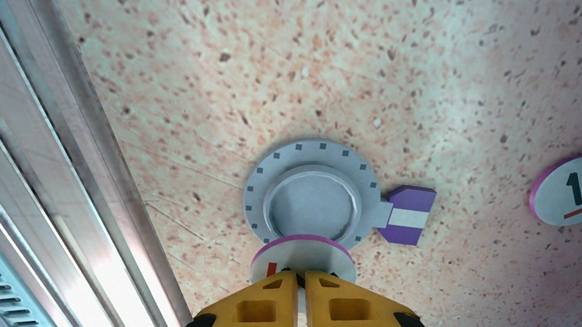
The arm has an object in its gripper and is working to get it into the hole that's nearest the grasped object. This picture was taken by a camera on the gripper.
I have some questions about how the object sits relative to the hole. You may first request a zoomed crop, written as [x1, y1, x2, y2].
[140, 67, 400, 327]
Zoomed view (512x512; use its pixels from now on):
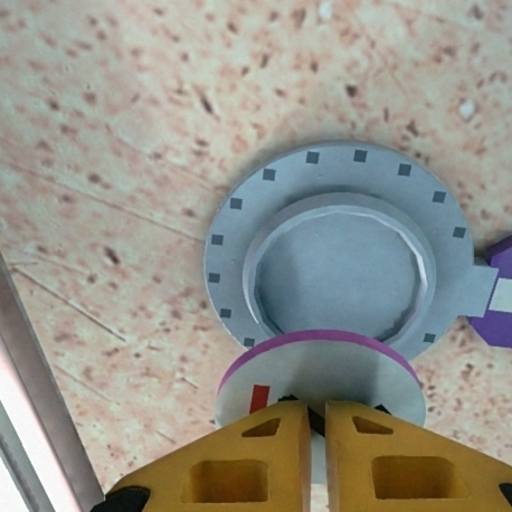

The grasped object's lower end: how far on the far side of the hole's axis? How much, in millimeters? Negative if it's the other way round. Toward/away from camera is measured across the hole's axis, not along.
6.0

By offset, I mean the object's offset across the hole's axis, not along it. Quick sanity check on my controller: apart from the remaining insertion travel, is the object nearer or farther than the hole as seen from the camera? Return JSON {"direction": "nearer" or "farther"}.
{"direction": "farther"}

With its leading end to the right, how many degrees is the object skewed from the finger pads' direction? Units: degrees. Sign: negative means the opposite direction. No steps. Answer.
0

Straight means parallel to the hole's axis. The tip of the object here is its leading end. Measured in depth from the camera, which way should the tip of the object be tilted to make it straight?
Away from the camera

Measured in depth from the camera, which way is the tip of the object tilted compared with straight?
Toward the camera

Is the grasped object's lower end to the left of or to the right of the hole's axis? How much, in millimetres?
left, 6.5 mm

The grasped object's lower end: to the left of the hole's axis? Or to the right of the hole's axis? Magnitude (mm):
left, 6.5 mm

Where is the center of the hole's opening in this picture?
x=339, y=289

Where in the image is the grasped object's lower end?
x=319, y=405

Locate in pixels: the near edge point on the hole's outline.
x=334, y=212

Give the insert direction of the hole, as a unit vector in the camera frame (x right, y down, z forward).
[0.02, -0.35, 0.93]

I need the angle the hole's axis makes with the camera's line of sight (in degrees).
33°

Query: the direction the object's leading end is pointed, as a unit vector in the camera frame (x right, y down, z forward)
[0.00, -0.45, 0.89]

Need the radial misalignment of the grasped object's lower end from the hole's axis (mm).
8.9 mm
